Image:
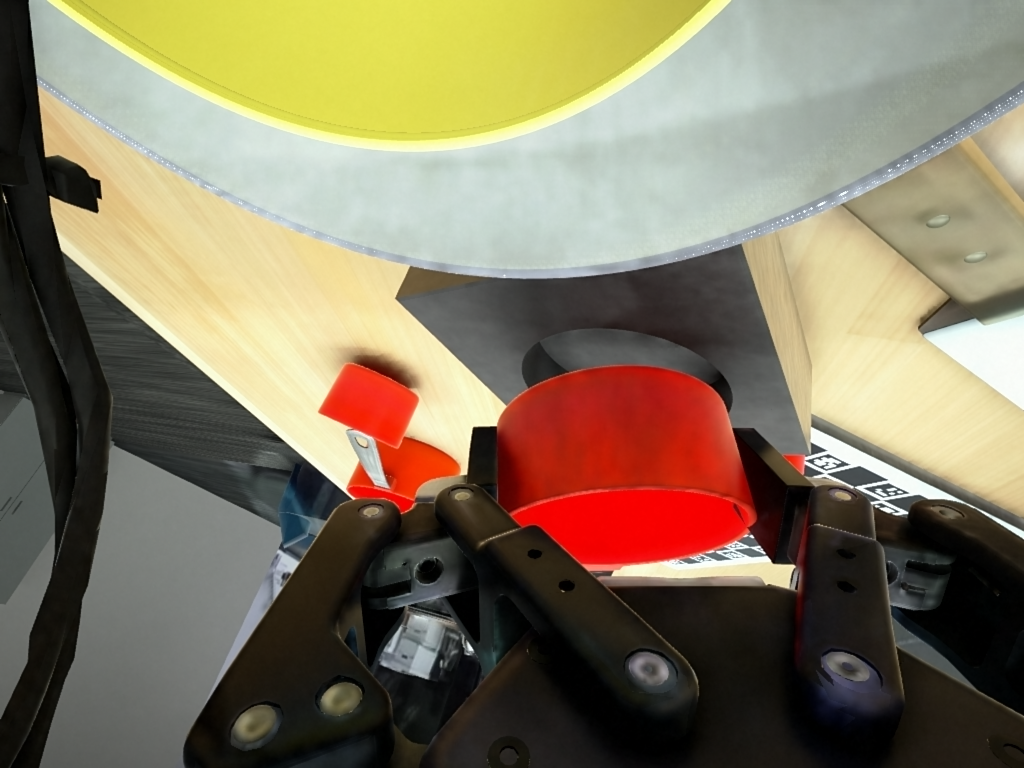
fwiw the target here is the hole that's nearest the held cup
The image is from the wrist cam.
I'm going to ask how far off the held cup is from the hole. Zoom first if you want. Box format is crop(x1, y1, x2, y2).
crop(420, 70, 920, 570)
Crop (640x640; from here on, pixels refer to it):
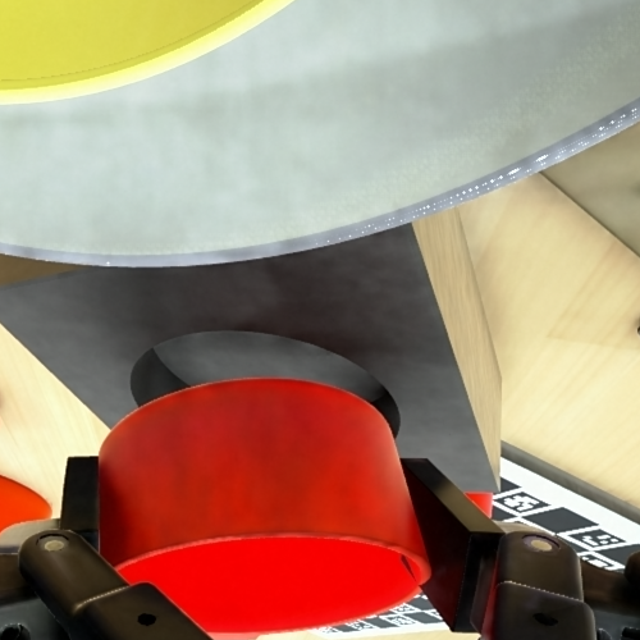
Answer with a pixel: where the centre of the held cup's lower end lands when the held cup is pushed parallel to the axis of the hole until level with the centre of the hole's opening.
(257, 369)
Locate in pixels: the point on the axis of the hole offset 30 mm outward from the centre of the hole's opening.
(238, 505)
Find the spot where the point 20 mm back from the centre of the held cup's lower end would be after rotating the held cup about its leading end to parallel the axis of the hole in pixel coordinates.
(223, 527)
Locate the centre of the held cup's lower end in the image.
(239, 452)
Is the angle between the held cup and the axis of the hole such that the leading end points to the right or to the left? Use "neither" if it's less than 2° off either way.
Left
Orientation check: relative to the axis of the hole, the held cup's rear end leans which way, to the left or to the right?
Right
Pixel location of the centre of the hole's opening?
(257, 411)
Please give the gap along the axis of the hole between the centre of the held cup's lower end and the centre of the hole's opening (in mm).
25
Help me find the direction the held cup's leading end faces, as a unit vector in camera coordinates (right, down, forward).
[-0.01, -0.85, 0.53]
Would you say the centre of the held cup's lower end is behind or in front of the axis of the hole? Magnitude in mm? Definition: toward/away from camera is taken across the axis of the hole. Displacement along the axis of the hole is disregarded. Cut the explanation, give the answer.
22 mm in front
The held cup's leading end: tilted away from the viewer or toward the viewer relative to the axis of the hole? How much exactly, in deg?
3° away
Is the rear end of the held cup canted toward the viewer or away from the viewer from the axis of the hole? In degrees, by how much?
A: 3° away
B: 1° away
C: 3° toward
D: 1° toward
C
